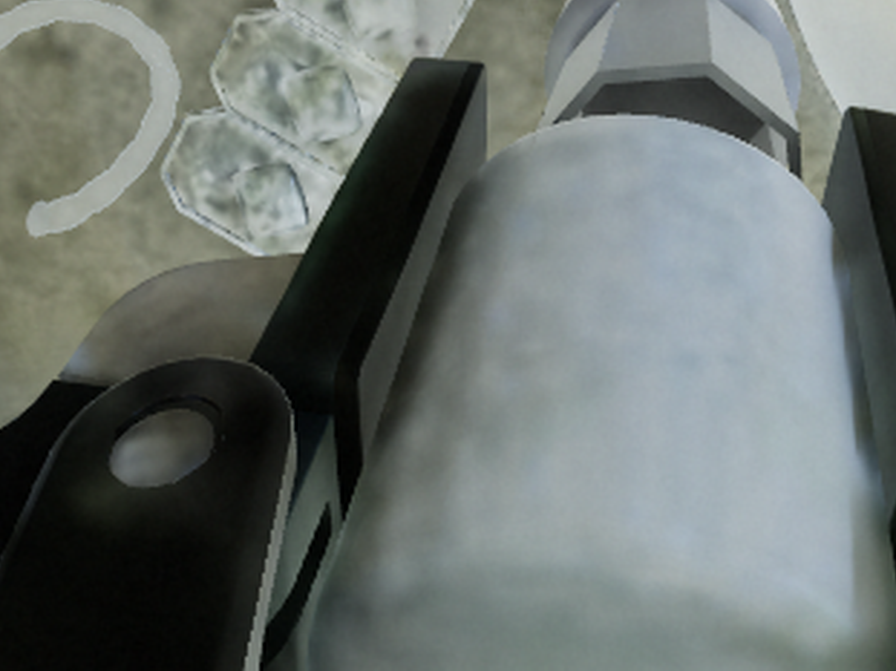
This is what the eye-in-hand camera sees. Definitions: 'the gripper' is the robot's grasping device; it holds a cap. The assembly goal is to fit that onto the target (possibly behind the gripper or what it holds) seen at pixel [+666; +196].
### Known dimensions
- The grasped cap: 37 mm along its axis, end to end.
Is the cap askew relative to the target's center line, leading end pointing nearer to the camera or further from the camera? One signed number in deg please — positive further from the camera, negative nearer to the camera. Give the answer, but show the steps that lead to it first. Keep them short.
If it were straight, the cap would be seen about 29° from end-on
It's seen about 44° from end-on
Its back end leans 44 - 29 = 15° further from the camera, so its leading end points nearer to the camera
Final answer: -15

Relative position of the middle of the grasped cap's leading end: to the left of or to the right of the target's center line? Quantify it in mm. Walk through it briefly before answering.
Leading end at [643, 263], target at [666, 196]
Gap along the axis ≈ 13.4 mm
Pushed straight on, it lands at [649, 197]
Its miss has a component of 16.0 px to the left
Scale that way ≈ 9.7 px/mm
Offset = 16.0 / 9.7 = 1.6 mm
Final answer: 1.6 mm left

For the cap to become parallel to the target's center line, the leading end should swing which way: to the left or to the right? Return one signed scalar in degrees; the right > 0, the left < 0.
-1
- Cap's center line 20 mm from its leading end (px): [621, 468]
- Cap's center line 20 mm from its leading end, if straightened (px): [630, 411]
